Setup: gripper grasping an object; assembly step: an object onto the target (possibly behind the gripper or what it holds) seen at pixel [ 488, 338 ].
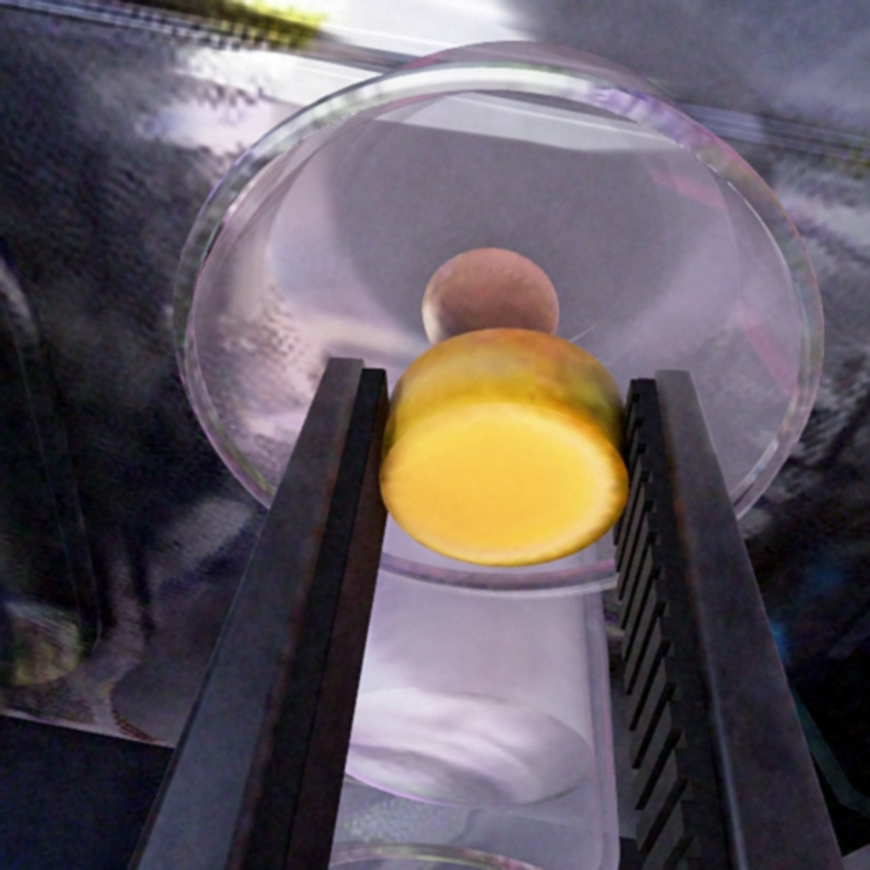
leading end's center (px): (504, 417)
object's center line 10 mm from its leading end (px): (501, 469)
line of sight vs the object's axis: 42°
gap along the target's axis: 29.2 mm
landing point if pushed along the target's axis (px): (513, 302)
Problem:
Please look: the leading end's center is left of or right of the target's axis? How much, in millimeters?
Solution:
right, 3.6 mm
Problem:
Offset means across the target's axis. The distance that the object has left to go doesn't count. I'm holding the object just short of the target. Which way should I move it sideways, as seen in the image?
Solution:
Left.
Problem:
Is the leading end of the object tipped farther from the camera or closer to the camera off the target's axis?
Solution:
closer
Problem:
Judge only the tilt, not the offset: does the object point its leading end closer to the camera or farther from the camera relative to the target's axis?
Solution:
closer
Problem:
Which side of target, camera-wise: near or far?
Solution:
Near.
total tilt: 2°
